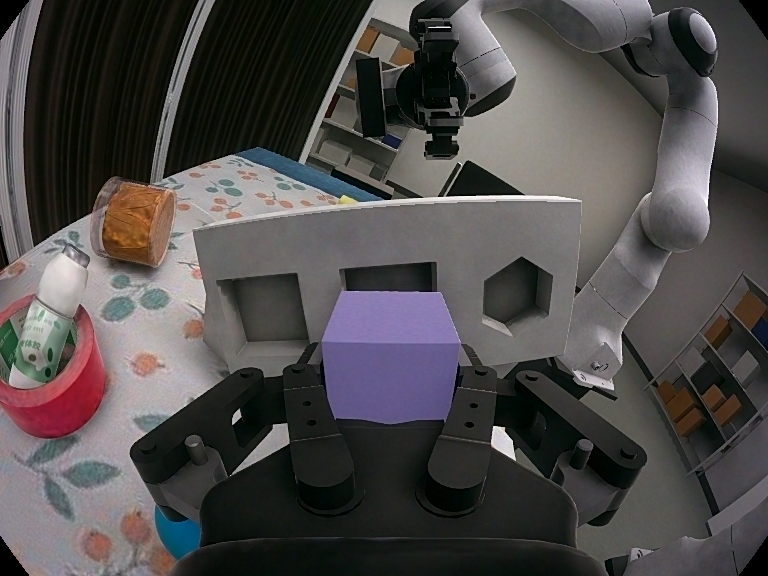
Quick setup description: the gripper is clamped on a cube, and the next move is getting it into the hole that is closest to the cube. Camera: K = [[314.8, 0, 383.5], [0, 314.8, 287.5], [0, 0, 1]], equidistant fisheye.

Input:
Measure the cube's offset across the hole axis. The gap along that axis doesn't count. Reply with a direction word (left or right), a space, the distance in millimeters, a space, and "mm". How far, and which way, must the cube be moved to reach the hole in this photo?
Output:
right 1.3 mm
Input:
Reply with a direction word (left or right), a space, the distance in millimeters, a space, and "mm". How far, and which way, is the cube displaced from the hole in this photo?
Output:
left 1.3 mm
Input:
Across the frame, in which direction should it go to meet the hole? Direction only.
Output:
right
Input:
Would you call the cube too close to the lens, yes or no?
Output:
No
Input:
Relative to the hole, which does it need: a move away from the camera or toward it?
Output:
toward
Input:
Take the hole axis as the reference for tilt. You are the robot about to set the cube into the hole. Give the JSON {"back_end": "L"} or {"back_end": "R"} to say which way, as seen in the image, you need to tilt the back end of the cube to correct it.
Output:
{"back_end": "R"}
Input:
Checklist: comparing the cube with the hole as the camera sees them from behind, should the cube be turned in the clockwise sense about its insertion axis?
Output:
No
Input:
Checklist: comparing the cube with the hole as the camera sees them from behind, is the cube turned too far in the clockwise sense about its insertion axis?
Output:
Yes
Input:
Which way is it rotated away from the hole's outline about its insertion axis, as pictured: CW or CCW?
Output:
CW
